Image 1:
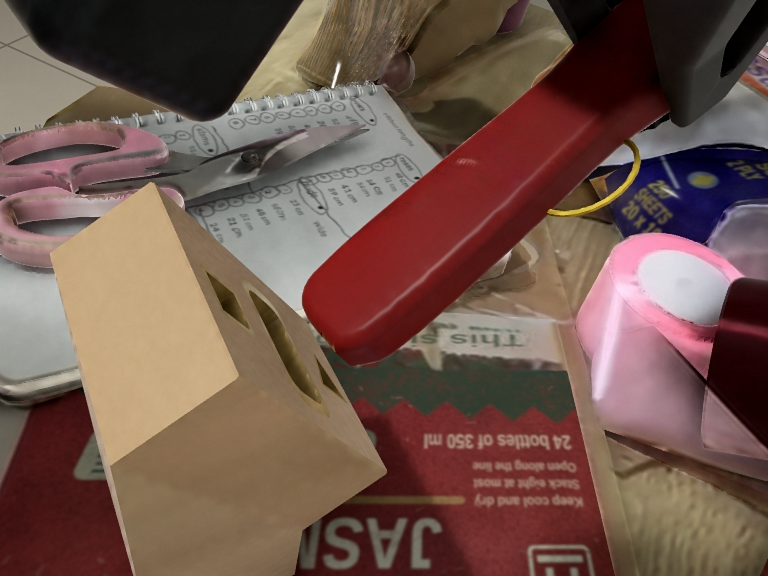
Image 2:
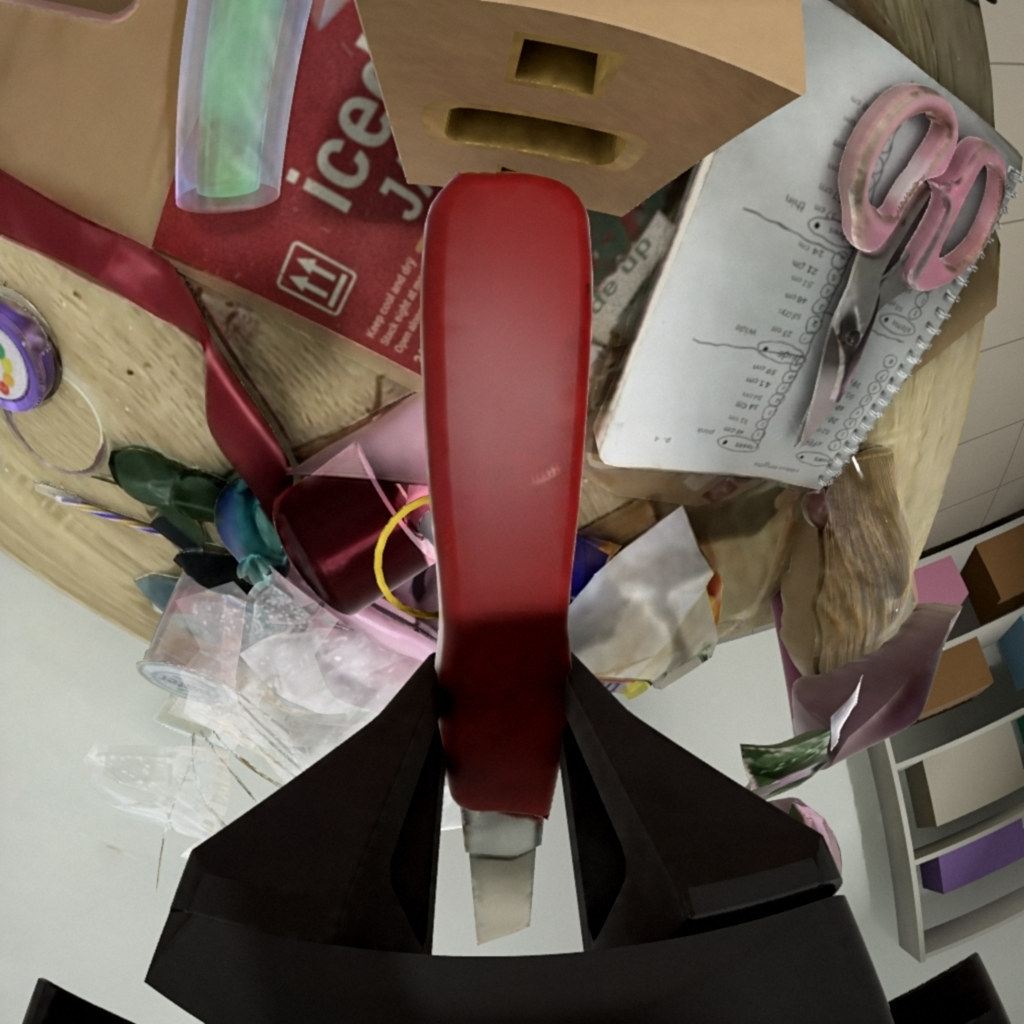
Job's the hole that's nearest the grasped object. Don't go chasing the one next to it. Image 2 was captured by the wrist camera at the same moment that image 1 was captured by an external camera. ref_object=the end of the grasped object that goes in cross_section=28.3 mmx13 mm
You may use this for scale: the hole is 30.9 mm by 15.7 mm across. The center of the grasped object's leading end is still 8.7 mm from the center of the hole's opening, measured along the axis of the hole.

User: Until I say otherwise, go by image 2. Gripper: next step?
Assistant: Tilt the grasped object's tail end 7° to the left, pivoting on its leading end. Roll it 7° anticlockwise, as seen from its tail end. Move the grasped object 3.5 mm to the right. Then slide it straight in.
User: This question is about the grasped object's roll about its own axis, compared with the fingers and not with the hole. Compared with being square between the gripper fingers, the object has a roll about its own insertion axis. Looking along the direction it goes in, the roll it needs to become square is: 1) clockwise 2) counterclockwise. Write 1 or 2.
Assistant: 2
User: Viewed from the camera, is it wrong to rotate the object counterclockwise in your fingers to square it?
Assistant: No
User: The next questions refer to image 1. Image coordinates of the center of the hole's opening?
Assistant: [284, 345]
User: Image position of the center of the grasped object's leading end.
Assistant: [323, 337]
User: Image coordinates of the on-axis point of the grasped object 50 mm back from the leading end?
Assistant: [485, 194]
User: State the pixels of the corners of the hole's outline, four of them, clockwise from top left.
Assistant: [244, 284], [275, 311], [325, 408], [295, 386]
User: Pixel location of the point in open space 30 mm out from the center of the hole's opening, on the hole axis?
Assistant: [390, 272]
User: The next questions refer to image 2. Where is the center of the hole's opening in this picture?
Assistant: [533, 136]
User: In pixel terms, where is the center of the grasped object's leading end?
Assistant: [506, 178]
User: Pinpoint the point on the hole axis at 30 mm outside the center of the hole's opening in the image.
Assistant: [509, 296]
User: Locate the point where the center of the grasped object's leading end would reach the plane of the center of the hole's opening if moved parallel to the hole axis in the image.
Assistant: [513, 135]
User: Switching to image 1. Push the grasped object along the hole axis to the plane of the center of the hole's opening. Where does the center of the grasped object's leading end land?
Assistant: [292, 358]
